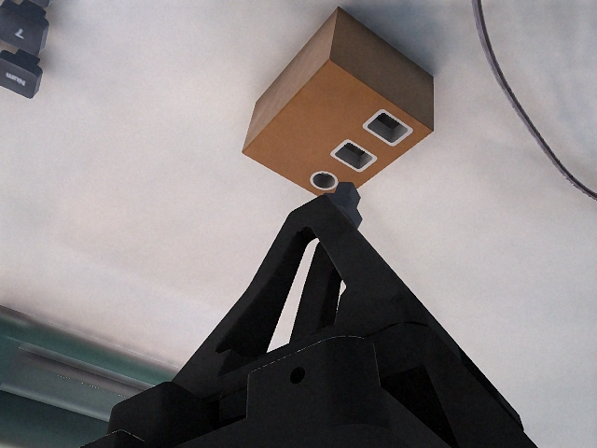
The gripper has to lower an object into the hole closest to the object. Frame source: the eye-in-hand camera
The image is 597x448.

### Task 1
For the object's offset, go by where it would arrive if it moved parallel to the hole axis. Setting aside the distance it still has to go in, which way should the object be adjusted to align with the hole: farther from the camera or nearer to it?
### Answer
Farther

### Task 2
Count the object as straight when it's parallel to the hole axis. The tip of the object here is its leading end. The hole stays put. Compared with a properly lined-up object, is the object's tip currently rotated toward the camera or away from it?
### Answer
The tip is rotated 6° toward the camera.

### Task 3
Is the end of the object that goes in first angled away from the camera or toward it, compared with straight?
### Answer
toward

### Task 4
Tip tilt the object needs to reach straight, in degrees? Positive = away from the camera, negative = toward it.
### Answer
+6°

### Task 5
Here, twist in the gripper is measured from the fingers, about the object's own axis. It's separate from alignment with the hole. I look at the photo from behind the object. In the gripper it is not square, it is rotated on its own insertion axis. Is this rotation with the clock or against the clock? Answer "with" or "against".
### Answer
with

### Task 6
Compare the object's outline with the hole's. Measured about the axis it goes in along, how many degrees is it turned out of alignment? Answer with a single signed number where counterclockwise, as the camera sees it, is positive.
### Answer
-31 degrees

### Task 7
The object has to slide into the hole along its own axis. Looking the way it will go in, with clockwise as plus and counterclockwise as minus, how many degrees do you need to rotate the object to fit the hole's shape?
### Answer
-31°

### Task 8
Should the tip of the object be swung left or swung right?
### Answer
It should be swung left.

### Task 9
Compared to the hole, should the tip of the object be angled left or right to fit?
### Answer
Left.
